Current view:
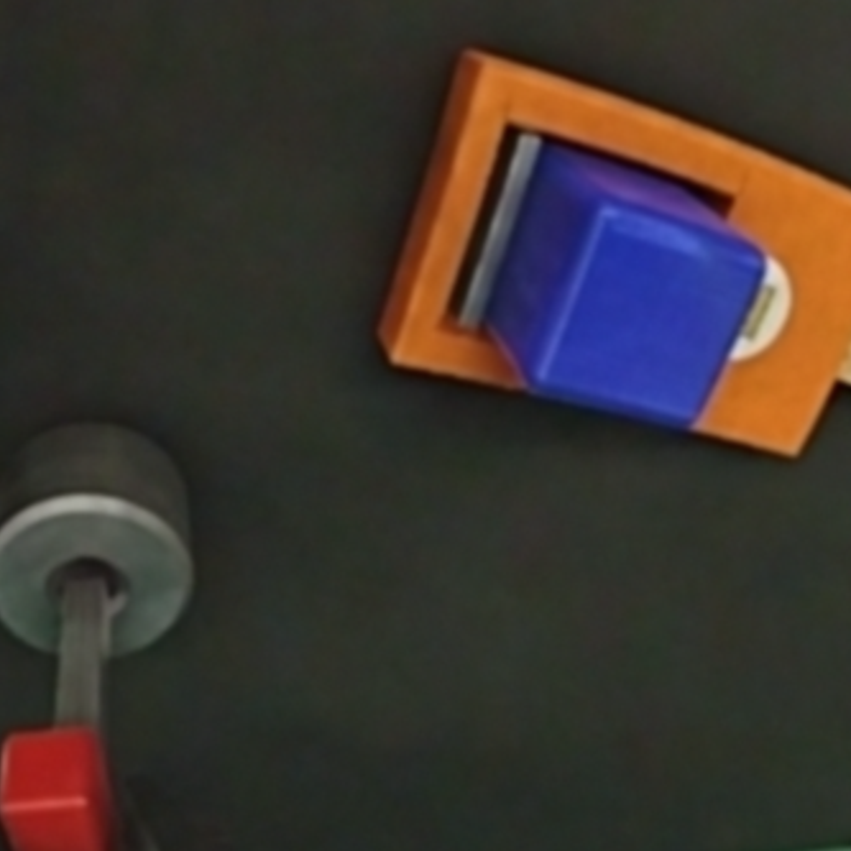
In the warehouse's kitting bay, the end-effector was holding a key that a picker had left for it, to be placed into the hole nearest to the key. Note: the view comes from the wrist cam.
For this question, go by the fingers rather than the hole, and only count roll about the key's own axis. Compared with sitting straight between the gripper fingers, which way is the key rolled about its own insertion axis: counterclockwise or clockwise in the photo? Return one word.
counterclockwise
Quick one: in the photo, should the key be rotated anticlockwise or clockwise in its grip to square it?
It should be rotated clockwise in its grip.
